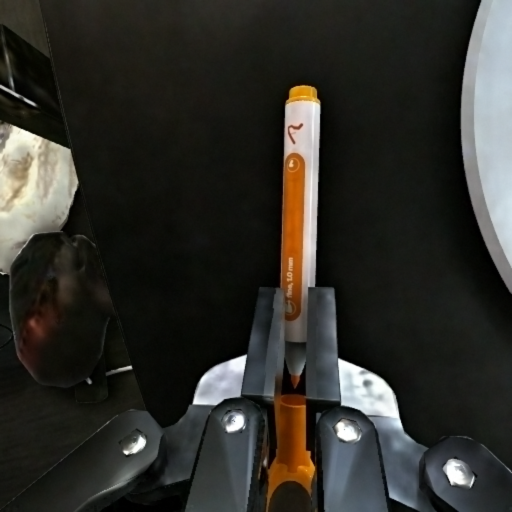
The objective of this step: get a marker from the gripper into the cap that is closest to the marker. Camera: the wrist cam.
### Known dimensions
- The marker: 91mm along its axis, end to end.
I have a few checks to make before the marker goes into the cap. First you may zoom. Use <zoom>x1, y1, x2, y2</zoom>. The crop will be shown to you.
<zoom>240, 300, 360, 420</zoom>
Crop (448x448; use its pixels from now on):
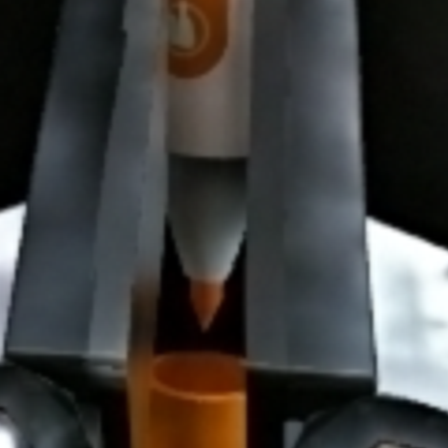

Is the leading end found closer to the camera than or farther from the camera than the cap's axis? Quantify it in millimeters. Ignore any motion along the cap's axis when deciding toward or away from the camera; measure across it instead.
Farther, 2.3 mm

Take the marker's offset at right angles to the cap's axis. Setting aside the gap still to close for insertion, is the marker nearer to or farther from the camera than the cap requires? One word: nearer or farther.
farther

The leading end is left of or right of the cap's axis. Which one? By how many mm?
0.0 mm

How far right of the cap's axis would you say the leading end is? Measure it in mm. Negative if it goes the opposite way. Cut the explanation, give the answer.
0.0

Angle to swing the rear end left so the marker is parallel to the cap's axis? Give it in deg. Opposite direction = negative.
0.3
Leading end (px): [204, 334]
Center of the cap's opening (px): [203, 374]
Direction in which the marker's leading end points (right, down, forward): [-0.02, 1.00, 0.04]
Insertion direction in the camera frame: [-0.02, 1.00, 0.02]
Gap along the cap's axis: 2.4 mm
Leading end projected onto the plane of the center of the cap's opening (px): [204, 363]
